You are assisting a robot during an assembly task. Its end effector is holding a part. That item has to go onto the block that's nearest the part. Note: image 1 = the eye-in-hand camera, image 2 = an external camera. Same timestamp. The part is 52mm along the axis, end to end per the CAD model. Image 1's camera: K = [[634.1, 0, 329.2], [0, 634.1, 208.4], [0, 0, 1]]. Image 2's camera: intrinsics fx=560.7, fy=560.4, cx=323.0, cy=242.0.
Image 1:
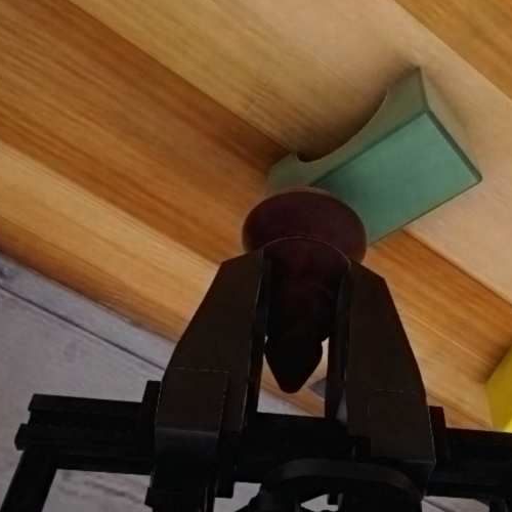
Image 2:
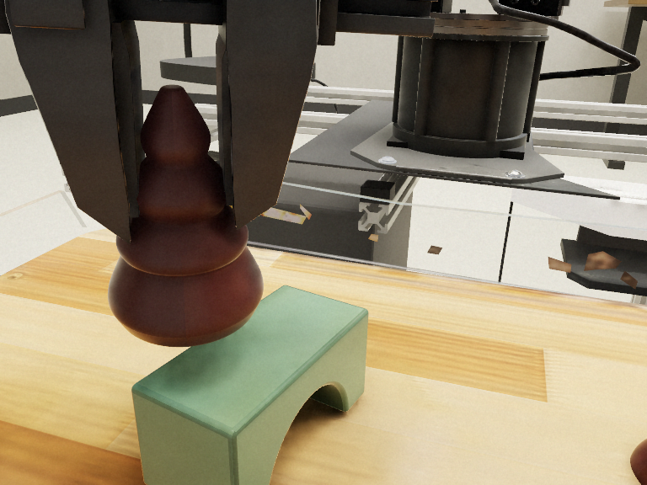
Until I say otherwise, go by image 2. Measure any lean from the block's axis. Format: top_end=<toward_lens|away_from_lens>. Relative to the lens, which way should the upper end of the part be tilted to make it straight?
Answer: top_end=away_from_lens
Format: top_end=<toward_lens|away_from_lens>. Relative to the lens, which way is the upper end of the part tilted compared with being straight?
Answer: top_end=toward_lens
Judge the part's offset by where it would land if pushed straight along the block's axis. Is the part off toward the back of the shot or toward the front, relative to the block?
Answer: Toward the front
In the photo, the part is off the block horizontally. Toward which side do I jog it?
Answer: The right side
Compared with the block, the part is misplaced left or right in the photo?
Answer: Left
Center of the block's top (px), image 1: (368, 200)
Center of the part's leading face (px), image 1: (306, 225)
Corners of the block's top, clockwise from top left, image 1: (257, 217), (428, 106), (485, 182), (319, 277)
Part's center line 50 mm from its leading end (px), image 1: (290, 383)
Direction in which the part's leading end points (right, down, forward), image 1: [0.04, -0.68, 0.73]
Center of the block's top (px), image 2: (264, 341)
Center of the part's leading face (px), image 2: (189, 309)
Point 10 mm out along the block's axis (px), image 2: (263, 306)
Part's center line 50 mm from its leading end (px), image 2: (172, 95)
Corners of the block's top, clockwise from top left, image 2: (127, 384), (284, 282), (371, 308), (232, 434)
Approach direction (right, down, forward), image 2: [-0.02, 0.92, 0.38]
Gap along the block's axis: 13 mm
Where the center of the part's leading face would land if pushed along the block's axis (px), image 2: (193, 354)
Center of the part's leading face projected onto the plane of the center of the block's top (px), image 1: (308, 199)
